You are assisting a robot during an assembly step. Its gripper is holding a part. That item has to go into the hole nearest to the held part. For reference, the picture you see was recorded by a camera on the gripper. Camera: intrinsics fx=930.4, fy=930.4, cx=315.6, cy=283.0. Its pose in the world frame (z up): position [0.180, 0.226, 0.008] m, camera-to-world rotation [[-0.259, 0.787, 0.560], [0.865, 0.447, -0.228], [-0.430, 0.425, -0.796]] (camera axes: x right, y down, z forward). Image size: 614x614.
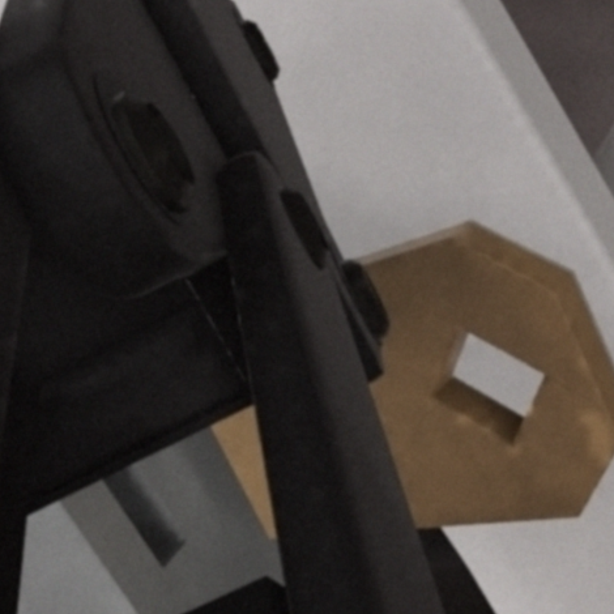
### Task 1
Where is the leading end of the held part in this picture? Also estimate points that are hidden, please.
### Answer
x=227, y=427
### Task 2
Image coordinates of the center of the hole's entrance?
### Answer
x=113, y=461
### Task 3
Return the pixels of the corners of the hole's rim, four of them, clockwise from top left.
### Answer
x=31, y=375, x=62, y=352, x=188, y=539, x=163, y=569
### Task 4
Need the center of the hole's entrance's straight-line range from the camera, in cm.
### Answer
15.5 cm
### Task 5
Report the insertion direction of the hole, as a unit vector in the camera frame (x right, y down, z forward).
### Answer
[-0.74, 0.34, 0.58]
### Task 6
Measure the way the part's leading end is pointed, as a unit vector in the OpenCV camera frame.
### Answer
[-0.71, 0.23, 0.66]
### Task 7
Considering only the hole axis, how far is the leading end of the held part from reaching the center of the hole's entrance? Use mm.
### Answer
21.3 mm
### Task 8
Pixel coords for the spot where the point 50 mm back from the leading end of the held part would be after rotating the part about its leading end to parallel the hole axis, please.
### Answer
x=515, y=323
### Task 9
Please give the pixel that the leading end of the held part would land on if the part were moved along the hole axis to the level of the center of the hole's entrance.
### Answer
x=138, y=459
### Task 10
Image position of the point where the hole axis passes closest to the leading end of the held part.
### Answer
x=202, y=428
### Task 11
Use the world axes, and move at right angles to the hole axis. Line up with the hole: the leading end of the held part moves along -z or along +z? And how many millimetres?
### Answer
+z, 4.3 mm
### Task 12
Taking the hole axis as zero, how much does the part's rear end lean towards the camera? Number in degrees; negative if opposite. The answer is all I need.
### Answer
+6
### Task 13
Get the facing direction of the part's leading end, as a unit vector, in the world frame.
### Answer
[0.74, -0.67, -0.12]
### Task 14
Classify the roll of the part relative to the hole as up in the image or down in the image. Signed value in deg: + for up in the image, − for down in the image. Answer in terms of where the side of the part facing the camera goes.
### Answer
+3
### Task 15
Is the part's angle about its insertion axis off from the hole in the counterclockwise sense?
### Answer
No.
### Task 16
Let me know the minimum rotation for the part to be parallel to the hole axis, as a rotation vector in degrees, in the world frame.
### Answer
[-4, -6, 4]
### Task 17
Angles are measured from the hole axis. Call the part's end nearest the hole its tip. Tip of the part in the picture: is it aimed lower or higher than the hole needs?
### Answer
higher
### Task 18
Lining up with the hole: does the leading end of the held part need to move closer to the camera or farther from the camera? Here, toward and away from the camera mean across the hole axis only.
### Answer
Closer
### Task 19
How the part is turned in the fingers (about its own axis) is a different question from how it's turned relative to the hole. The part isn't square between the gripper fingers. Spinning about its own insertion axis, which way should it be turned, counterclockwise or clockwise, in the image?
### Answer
counterclockwise
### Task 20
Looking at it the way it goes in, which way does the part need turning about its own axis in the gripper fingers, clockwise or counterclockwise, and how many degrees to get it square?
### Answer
2° counterclockwise
